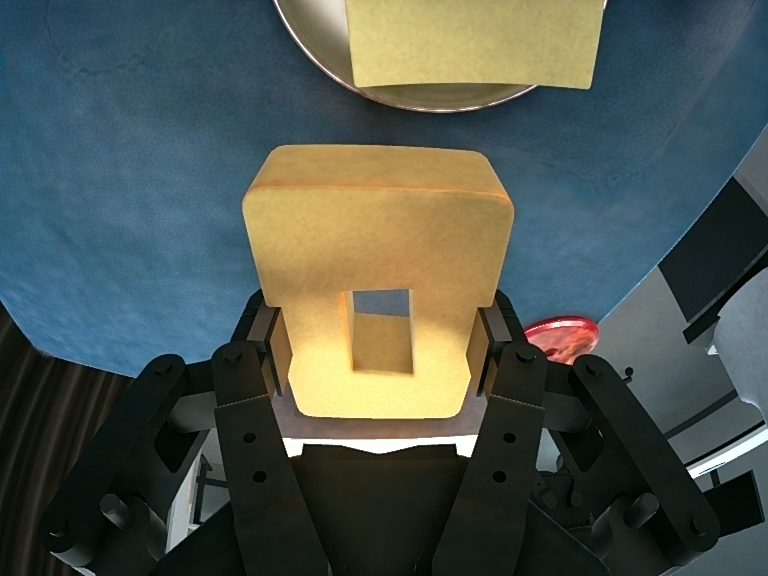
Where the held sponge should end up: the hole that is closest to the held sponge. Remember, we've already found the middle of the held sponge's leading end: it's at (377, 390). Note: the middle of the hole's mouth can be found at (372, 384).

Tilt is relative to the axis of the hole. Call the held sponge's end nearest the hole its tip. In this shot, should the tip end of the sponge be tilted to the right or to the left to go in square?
It should be tilted to the right.
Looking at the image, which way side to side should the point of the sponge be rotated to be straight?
Right
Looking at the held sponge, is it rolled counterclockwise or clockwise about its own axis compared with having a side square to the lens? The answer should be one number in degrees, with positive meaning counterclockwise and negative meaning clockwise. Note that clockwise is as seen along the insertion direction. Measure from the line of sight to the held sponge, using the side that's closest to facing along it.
2
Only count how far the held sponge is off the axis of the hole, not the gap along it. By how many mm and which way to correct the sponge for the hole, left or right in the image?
1.8 mm left
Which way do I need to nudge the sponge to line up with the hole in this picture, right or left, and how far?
Left, 1.8 mm
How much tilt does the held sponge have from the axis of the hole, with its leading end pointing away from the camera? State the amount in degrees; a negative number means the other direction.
-7
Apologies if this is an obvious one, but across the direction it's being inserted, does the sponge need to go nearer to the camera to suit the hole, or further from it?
further
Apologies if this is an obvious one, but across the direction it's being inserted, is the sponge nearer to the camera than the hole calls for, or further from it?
nearer
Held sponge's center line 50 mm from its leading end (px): (382, 309)
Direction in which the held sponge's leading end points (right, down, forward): [-0.04, 0.74, 0.67]
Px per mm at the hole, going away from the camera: 2.0
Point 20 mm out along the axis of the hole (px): (369, 362)
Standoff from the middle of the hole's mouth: 4.6 mm
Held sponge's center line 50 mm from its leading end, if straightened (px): (370, 325)
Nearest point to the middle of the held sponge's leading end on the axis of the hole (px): (372, 379)
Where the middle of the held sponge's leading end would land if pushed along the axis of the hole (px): (378, 394)
